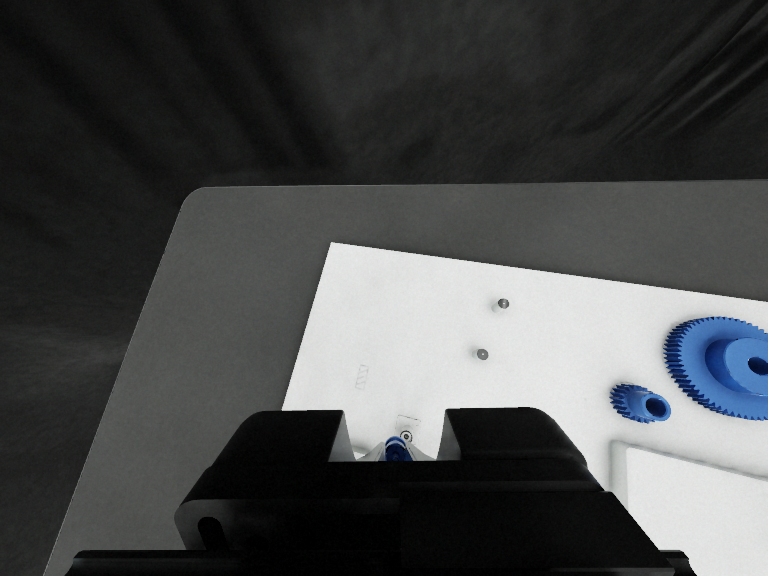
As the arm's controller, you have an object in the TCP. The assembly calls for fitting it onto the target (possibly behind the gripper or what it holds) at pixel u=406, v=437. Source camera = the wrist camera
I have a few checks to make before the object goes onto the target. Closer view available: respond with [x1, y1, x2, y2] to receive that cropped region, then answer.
[350, 410, 450, 510]
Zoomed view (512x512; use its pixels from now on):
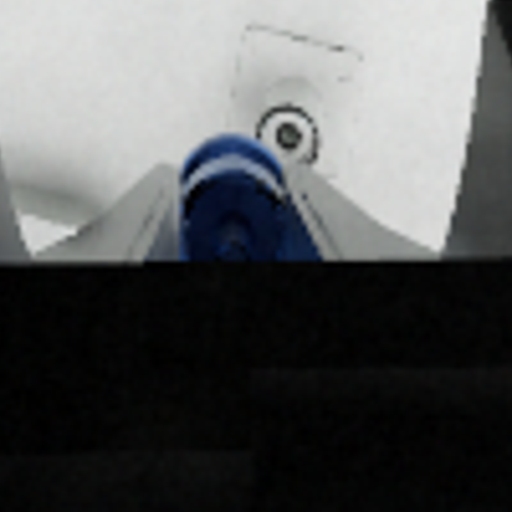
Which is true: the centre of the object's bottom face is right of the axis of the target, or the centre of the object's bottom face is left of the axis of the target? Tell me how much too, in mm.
Left, 5.0 mm
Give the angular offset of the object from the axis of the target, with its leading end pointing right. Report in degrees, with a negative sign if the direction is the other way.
-5
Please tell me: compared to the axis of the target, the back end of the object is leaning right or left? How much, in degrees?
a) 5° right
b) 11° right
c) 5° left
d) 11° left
a
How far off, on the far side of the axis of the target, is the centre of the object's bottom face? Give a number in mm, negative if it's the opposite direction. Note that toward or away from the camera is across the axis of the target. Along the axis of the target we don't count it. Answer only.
4.0
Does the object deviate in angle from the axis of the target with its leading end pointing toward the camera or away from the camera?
Away
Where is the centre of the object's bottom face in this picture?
(232,199)
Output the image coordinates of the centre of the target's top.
(287,141)
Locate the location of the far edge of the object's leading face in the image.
(216,267)
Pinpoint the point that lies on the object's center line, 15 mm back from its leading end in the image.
(233,241)
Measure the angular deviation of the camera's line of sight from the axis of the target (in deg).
16°
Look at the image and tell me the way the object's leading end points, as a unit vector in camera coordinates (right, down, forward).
[0.04, 0.33, 0.94]
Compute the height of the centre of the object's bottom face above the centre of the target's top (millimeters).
14.2 mm
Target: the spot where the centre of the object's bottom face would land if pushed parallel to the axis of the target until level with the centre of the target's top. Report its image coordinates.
(242,161)
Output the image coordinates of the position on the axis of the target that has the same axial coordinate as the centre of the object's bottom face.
(280,178)
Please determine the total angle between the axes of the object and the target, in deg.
7°
